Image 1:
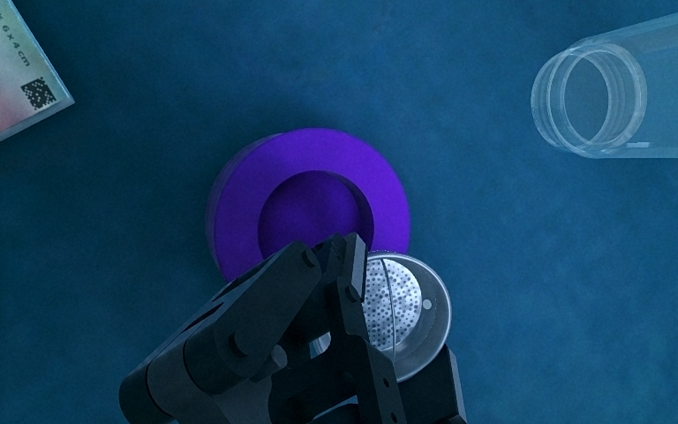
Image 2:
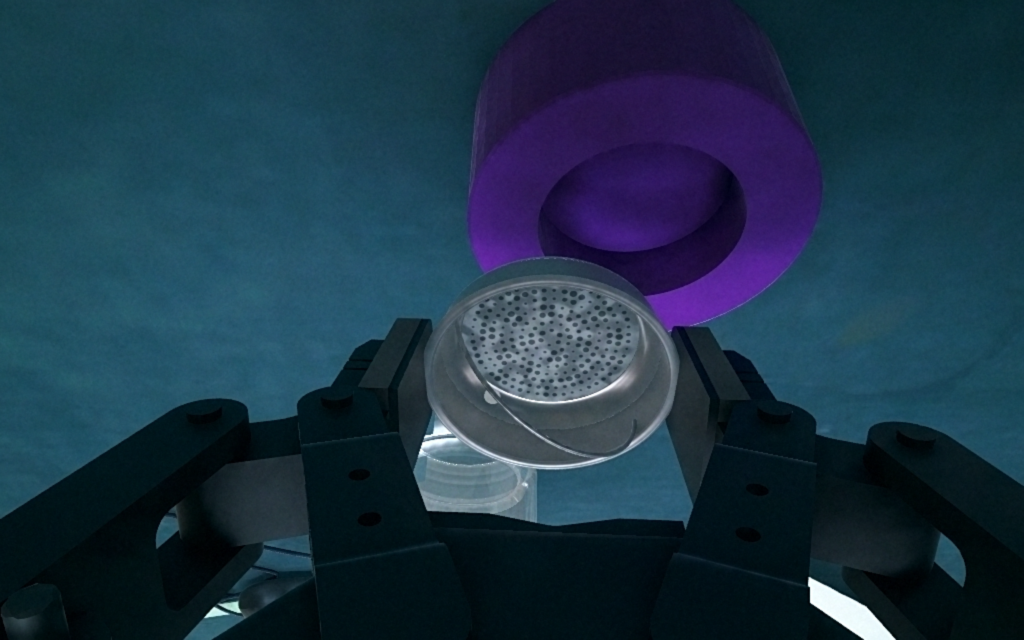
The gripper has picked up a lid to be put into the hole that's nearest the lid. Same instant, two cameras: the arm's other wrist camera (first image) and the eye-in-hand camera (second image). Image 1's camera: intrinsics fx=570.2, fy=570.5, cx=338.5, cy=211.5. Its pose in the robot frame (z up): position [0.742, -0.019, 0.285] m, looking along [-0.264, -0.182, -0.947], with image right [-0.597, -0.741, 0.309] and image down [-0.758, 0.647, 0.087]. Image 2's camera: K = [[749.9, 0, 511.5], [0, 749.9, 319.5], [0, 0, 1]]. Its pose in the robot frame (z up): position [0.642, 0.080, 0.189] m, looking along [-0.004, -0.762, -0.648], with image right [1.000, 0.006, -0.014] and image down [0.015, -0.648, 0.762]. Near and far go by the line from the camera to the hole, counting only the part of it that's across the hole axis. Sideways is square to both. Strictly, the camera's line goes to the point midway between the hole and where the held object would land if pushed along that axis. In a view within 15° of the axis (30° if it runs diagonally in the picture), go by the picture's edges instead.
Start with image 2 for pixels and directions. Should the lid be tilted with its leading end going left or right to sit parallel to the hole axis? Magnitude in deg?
0°

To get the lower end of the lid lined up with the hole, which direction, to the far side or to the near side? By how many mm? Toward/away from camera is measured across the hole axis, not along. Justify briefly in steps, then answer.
Image 2: leading end at (550, 336), hole at (640, 227)
Image 1: leading end at (373, 305), hole at (317, 230)
Let g be the gap along the axis, d the offset away from image 2's camera, and s the offset to the right in image 2
s ≈ -23.3 mm
In image 2 it looks 20.0 mm out along the axis: 0.69 g + 0.73 d + 0.06 s = 20.0
In image 1 it looks 17.6 mm across the axis (down is positive): -0.95 d - 0.31 s = 17.6
Solving: g = 42.6 mm, d = -10.9 mm
=> far side, 10.9 mm

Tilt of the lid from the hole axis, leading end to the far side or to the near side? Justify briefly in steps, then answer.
If it were straight, the lid would be seen about 51° from end-on
It's seen about 39° from end-on
Its rear end leans 51 - 39 = 12° to the near side, so its leading end points to the far side
=> far side
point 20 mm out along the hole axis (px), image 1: (331, 236)
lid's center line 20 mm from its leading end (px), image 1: (386, 328)
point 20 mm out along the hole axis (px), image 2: (648, 283)
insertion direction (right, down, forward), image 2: [0.01, -0.76, 0.65]
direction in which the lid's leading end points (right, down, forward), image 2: [0.04, -0.61, 0.79]
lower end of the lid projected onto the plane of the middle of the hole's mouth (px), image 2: (546, 204)
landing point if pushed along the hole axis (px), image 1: (338, 282)
